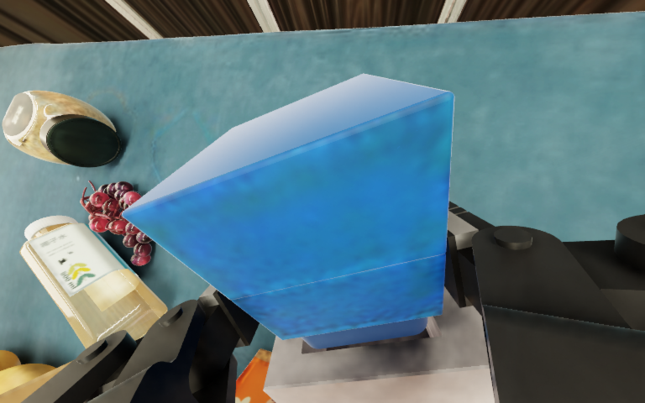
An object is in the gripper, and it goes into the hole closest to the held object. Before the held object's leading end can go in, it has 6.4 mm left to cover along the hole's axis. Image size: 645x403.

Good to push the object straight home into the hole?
No. Swing the object's tail end 10° further from the camera, pivoting on its leading end. Move the object 0.09 cm to the right and 0.10 cm further from the camera. Then push it straight in.
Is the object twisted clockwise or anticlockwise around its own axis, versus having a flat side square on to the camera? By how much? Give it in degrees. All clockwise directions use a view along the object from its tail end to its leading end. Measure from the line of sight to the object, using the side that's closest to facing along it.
clockwise, 13°
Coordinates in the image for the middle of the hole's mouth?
x=358, y=287
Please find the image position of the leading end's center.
x=354, y=281
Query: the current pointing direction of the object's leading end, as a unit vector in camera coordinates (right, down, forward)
[0.33, 0.76, 0.57]
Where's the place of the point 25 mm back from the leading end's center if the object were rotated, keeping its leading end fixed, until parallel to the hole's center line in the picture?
x=343, y=250
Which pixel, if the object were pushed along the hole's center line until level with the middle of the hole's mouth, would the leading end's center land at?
x=357, y=288
